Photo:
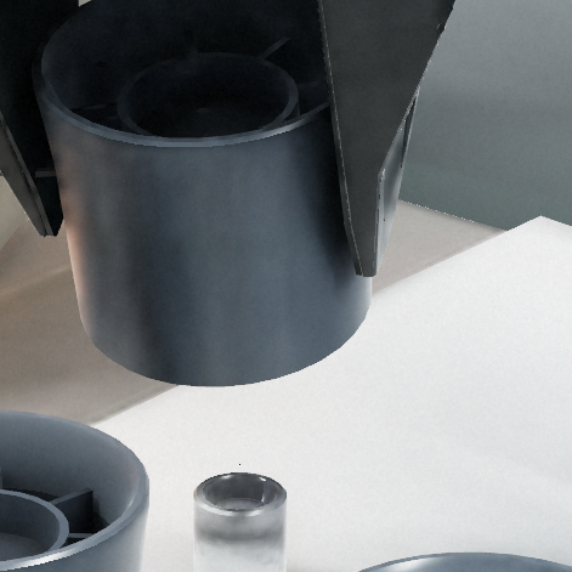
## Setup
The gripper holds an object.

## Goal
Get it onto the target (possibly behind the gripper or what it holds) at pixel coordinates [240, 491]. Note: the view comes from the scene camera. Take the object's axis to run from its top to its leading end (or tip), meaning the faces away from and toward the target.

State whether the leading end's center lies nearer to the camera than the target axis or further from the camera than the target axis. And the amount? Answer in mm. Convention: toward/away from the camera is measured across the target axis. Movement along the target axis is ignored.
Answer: Nearer, 7.5 mm
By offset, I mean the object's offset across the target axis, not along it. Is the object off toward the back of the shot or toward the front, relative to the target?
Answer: Toward the front
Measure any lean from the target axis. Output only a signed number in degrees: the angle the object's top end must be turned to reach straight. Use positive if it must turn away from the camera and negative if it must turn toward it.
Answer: 13.2
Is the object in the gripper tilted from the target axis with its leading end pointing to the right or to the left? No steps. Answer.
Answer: Right
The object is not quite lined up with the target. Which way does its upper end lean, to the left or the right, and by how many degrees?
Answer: To the left, 4.5°
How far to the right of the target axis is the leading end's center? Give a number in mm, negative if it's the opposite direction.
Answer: -2.8
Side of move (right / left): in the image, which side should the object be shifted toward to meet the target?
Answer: Right
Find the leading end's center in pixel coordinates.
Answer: [226, 298]
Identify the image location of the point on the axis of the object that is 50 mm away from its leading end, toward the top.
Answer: [203, 53]
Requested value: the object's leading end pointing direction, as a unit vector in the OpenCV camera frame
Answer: [0.02, 0.78, 0.63]
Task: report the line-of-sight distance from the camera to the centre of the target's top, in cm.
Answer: 44.5 cm
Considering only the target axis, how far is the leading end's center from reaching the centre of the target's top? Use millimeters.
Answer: 42.9 mm
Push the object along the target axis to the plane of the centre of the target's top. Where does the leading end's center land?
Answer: [225, 510]
